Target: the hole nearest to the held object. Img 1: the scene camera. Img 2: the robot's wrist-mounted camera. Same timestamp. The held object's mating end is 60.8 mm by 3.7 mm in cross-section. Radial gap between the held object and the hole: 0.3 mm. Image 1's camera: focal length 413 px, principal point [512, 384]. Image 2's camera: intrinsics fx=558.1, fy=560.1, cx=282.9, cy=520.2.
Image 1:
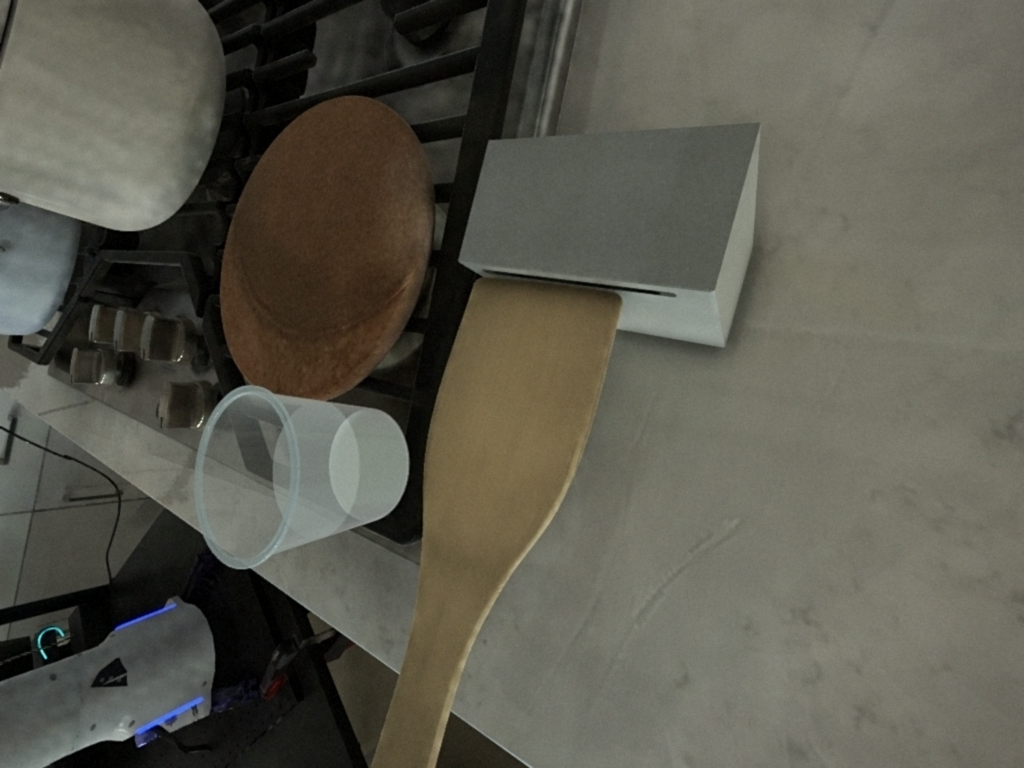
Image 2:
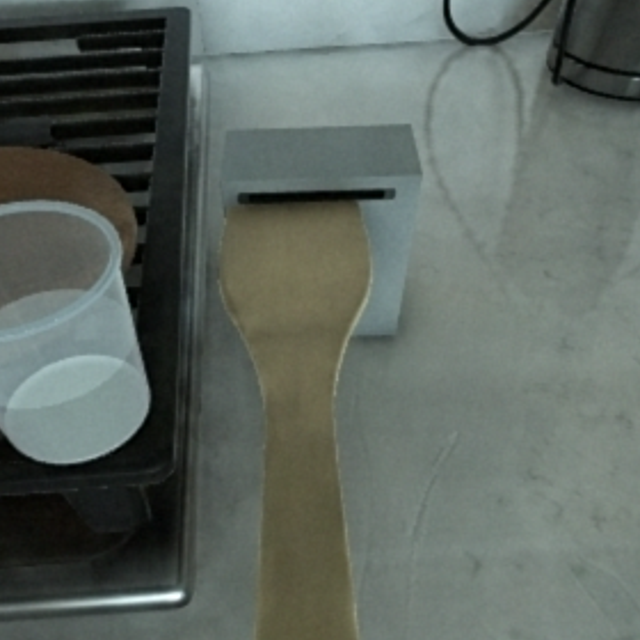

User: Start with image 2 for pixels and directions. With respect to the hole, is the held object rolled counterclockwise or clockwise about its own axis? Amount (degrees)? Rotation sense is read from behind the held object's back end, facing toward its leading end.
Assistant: 0.6° counterclockwise

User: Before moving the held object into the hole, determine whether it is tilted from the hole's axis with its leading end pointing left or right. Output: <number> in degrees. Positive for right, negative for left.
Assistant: -1.0

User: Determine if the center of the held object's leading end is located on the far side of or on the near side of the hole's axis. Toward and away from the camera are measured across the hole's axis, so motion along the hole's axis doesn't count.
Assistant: far side

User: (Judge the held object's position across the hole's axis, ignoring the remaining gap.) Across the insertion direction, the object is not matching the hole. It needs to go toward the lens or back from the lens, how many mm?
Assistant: Toward the lens, 2.9 mm.

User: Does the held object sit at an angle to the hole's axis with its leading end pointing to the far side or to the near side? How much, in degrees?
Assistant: 4.3° to the far side

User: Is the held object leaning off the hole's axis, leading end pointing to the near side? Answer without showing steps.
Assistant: no
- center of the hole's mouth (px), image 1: [568, 281]
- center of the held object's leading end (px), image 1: [544, 282]
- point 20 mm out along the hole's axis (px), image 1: [553, 339]
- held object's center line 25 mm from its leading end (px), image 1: [525, 349]
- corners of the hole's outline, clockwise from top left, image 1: [490, 270], [659, 291], [661, 295], [496, 274]
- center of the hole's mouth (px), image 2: [316, 196]
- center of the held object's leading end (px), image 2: [292, 205]
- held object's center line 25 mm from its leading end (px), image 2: [293, 233]
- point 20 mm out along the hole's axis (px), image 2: [317, 221]
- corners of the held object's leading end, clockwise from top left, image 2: [231, 204], [353, 198], [353, 205], [232, 211]
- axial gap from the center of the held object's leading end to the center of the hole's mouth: 0.6 mm
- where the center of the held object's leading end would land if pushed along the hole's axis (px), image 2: [292, 204]
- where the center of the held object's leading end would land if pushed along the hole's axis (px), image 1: [544, 281]

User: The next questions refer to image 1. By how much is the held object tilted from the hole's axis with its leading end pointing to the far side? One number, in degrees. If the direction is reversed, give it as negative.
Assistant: 4.3

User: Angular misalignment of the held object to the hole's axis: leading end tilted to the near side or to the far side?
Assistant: far side

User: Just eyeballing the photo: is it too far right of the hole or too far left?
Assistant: It's too far left.
